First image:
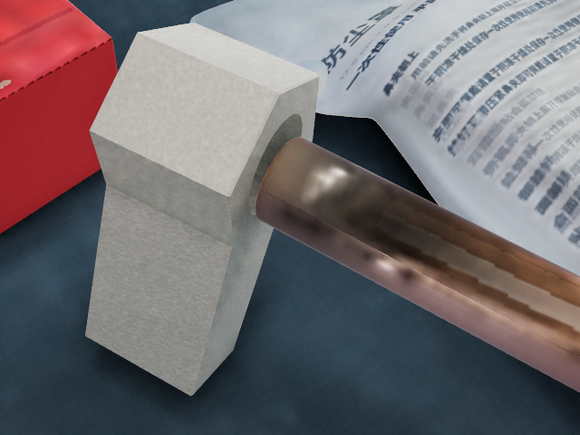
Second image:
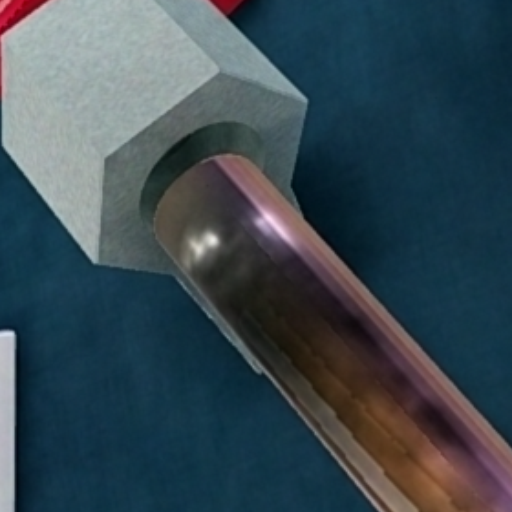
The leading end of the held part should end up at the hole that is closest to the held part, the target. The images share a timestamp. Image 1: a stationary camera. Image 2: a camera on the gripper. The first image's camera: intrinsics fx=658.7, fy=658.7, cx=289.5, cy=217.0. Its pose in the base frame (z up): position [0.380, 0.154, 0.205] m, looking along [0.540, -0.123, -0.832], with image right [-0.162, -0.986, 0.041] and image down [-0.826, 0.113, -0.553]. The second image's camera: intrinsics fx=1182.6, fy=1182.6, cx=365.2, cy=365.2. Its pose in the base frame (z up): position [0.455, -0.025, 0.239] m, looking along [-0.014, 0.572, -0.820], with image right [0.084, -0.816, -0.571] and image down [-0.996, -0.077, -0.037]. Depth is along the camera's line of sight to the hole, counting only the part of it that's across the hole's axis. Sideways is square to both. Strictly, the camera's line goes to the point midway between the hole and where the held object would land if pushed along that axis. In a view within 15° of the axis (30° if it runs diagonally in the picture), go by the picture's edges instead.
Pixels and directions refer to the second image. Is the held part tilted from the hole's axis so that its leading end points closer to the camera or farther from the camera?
Closer
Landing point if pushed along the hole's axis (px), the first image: (271, 174)
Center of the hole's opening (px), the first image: (276, 165)
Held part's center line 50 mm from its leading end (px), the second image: (356, 377)
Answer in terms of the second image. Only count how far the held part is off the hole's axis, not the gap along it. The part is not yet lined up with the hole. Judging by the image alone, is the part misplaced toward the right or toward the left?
Toward the left
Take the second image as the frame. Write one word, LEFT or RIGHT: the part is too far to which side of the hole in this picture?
LEFT
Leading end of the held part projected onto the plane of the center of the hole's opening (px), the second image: (198, 194)
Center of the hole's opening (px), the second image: (203, 182)
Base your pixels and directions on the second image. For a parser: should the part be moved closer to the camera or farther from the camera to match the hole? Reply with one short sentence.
It should be moved closer to the camera.
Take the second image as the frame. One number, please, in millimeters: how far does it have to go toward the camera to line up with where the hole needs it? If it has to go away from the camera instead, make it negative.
+1.8 mm
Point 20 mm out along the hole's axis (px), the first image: (345, 196)
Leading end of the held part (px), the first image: (276, 176)
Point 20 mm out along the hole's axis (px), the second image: (260, 247)
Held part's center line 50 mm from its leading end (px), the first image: (453, 268)
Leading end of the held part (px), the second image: (203, 199)
